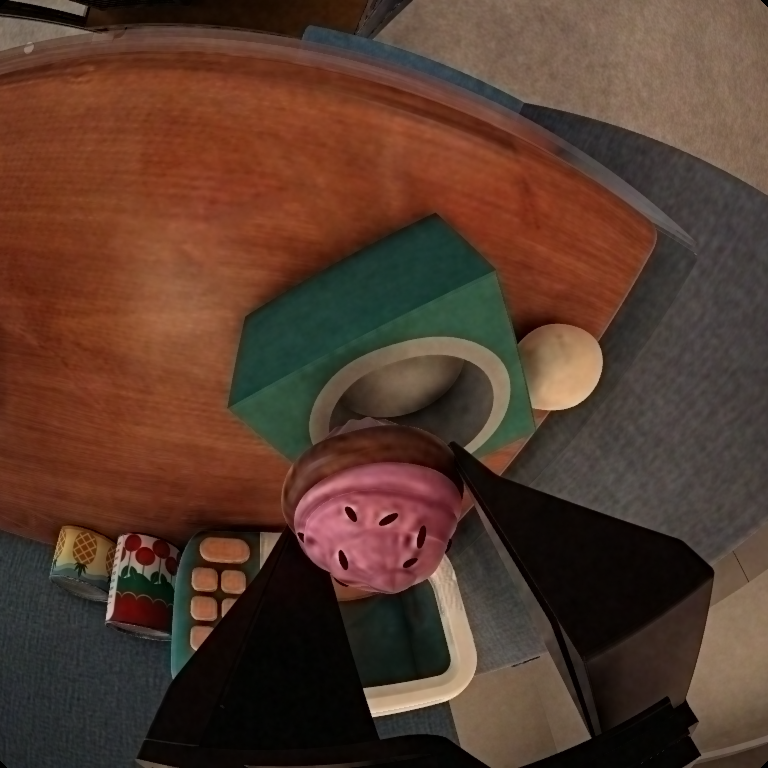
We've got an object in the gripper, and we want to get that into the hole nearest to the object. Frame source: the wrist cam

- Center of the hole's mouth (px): (414, 421)
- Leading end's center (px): (364, 448)
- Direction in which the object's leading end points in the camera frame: [-0.17, -0.51, 0.85]
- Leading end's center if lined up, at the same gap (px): (417, 431)
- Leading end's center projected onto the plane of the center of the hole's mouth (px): (362, 438)
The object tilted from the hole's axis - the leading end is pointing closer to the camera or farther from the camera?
Farther
